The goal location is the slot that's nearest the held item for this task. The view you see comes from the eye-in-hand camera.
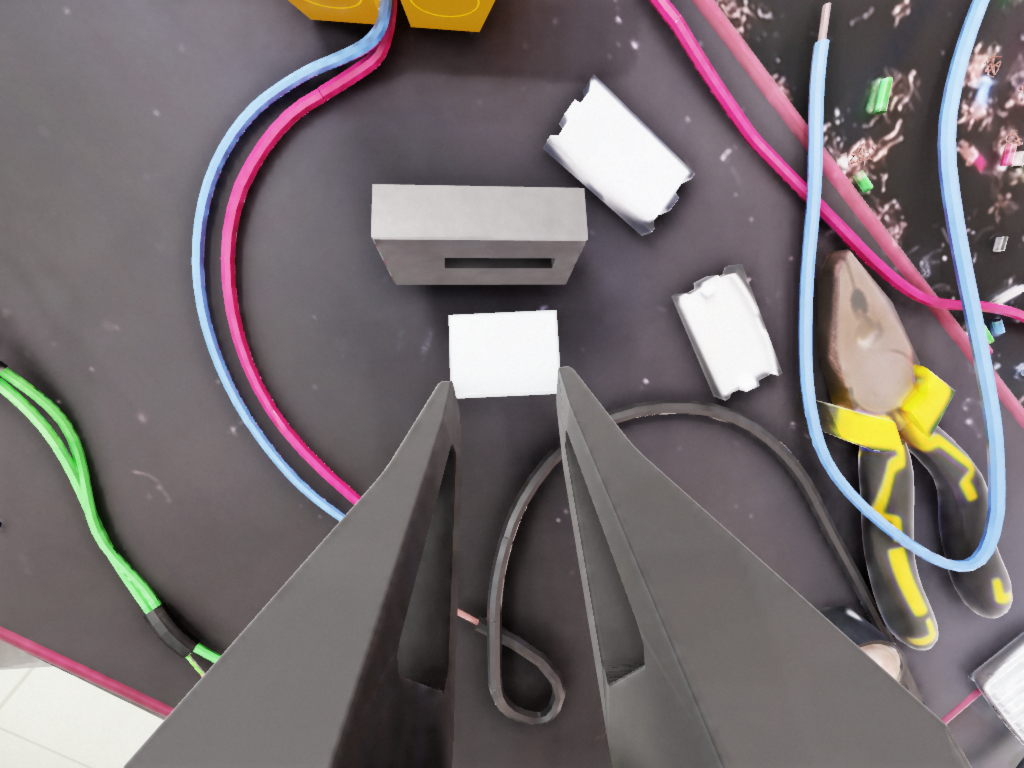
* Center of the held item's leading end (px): (502, 314)
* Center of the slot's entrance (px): (499, 263)
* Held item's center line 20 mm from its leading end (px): (506, 390)
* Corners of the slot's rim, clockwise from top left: (442, 257), (555, 258), (551, 268), (444, 268)
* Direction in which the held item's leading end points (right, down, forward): [-0.05, -0.99, 0.14]
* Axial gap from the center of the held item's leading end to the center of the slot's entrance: 18 mm
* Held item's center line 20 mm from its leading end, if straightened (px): (505, 390)
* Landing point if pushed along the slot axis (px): (500, 251)
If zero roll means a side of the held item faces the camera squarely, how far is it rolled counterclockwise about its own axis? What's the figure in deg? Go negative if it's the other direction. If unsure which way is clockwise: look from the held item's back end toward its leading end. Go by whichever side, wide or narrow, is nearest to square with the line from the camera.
+1.3
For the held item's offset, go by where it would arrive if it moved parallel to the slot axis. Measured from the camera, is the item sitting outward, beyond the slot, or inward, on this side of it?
Inward
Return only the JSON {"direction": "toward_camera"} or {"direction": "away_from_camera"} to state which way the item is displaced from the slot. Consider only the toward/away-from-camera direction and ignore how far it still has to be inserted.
{"direction": "toward_camera"}
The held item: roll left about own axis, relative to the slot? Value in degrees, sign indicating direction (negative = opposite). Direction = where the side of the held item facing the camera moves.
+5.1
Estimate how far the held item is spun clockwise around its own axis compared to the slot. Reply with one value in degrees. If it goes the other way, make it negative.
-5.1
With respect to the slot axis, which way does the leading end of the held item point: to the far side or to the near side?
Near side
